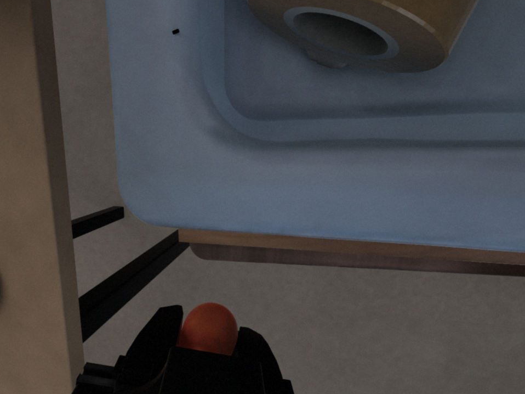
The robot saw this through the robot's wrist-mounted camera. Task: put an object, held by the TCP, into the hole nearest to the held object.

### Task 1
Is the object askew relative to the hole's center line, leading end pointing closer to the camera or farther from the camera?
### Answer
closer
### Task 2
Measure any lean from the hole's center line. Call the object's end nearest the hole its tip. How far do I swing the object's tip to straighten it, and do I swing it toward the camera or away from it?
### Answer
27°, away from the camera
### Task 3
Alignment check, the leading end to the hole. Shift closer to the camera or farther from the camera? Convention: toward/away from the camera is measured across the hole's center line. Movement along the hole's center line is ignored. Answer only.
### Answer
closer
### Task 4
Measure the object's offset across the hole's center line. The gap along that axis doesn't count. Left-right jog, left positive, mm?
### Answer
-1.4 mm
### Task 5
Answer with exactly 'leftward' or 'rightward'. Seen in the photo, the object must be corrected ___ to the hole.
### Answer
rightward
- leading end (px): (214, 317)
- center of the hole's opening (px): (338, 35)
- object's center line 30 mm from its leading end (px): (205, 346)
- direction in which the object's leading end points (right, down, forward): [0.14, -0.69, -0.71]
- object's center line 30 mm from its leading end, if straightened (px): (193, 367)
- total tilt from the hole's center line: 27°
